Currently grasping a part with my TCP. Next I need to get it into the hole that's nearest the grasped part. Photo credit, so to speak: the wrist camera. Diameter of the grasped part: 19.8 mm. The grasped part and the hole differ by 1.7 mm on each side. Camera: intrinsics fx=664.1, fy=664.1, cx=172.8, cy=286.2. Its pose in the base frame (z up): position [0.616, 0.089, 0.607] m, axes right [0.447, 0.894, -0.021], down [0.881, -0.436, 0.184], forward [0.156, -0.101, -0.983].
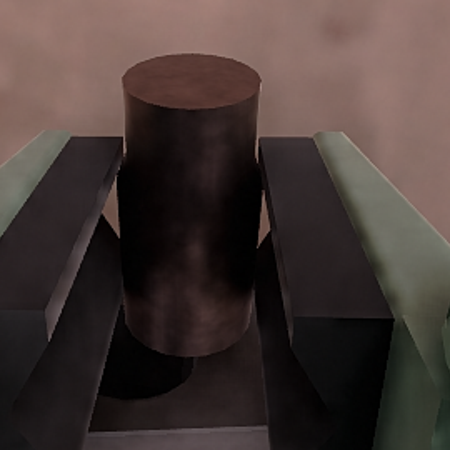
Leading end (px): [187, 311]
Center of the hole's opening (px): [129, 348]
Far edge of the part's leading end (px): [188, 272]
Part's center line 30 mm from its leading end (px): [190, 139]
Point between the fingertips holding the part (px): [190, 211]
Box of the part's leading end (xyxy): [124, 272, 250, 357]
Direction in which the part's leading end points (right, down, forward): [0.00, 0.77, 0.64]
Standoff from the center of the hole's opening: 9.0 mm
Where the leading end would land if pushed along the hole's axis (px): [182, 354]
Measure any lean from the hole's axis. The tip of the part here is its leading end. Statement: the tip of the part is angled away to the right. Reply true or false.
true
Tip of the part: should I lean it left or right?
Left.
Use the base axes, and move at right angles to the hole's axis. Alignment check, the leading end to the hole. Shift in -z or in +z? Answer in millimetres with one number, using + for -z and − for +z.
0.2
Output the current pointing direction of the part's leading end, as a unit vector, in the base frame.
[0.78, -0.40, -0.49]
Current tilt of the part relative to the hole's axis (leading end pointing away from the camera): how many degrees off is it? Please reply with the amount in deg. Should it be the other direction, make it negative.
3
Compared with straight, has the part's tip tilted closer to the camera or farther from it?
Farther from the camera.
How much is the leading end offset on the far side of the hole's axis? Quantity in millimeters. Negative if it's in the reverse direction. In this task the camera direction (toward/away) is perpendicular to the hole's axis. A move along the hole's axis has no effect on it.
-0.5
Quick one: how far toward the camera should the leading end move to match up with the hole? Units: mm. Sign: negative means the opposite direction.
-0.5
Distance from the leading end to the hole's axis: 9.0 mm
